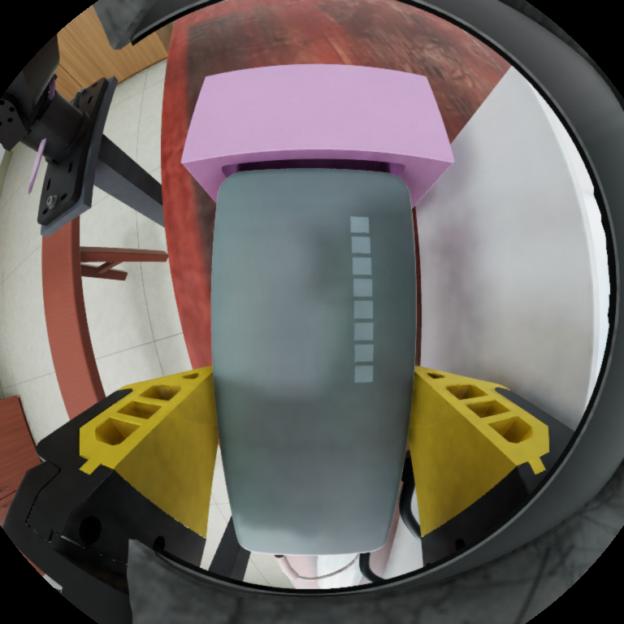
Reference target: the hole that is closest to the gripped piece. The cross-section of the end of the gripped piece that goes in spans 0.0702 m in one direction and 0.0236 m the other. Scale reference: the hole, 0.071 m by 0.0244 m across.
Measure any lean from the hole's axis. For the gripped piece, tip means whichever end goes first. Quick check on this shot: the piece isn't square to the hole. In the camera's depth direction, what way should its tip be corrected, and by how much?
Away from the camera, 2°
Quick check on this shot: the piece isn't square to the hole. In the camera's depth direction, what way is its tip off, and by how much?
Toward the camera, 2°
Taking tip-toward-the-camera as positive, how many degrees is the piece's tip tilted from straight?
2 degrees
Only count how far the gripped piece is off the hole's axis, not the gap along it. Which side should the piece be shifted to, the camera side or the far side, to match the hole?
The far side, 1.7 mm.
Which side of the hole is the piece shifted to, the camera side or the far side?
The camera side, 1.7 mm.
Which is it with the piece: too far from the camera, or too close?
Too close to the camera, 1.7 mm.
